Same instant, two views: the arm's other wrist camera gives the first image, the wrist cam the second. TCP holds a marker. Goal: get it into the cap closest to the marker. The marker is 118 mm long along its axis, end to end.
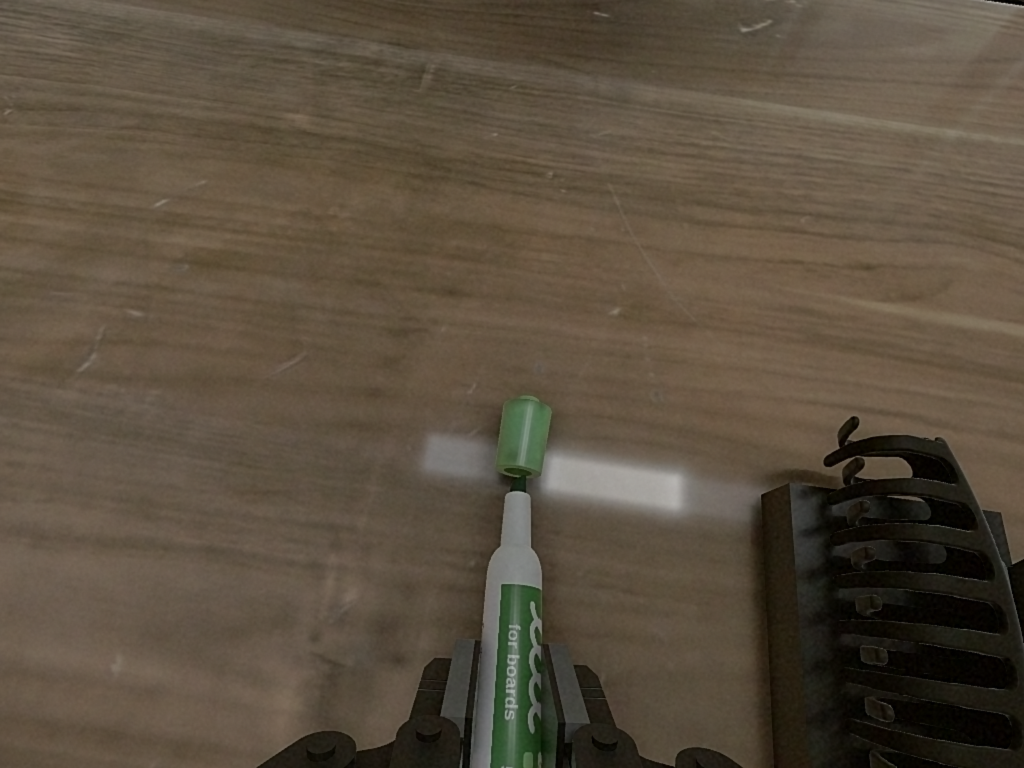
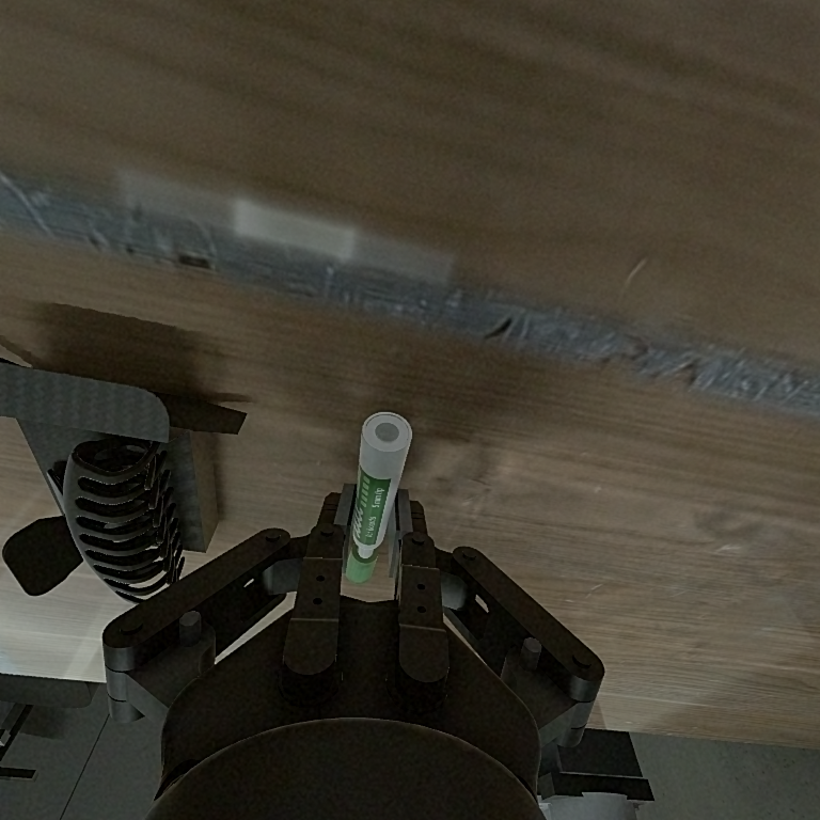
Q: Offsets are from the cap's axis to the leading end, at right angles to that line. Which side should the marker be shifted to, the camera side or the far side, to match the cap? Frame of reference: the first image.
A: The far side, 5.3 mm.

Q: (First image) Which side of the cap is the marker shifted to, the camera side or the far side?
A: The camera side, 5.3 mm.

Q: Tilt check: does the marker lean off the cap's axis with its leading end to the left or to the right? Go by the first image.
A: Left

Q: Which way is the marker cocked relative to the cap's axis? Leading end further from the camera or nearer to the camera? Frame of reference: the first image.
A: Further
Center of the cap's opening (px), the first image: (518, 471)
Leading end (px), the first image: (521, 475)
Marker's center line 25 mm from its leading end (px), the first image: (518, 554)
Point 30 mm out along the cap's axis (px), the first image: (503, 565)
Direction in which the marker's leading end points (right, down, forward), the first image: [0.05, -0.85, 0.53]
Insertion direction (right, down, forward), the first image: [0.15, -0.91, 0.39]
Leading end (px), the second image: (363, 556)
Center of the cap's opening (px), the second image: (365, 550)
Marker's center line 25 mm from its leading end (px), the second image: (366, 538)
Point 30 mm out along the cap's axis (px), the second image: (375, 521)
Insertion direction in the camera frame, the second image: [-0.25, 0.74, 0.62]
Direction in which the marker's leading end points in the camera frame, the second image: [-0.15, 0.64, 0.75]
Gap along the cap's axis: 2.3 mm
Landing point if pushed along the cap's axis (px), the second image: (362, 559)
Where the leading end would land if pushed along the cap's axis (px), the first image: (522, 468)

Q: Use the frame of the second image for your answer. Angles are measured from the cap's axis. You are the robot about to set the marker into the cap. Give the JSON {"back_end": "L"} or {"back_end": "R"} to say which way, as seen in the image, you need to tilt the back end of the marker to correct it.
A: {"back_end": "R"}
